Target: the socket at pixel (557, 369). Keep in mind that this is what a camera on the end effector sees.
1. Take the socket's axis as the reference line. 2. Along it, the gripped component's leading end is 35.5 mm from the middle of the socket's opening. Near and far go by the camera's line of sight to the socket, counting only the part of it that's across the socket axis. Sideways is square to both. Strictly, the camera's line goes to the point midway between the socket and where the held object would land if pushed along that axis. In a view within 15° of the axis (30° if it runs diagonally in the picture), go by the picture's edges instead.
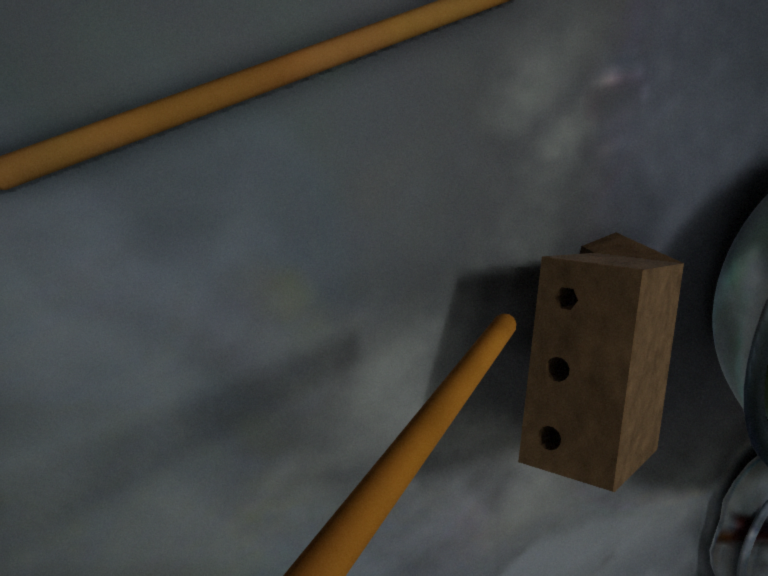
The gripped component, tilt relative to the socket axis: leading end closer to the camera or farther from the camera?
farther

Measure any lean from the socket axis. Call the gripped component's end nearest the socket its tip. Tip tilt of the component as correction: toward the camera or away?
As correction, the tip should be tilted 3.5° toward the camera.

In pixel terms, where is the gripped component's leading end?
x=506, y=322

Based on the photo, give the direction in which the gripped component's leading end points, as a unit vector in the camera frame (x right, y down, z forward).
[0.42, -0.31, 0.85]

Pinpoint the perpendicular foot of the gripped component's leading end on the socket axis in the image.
x=510, y=389
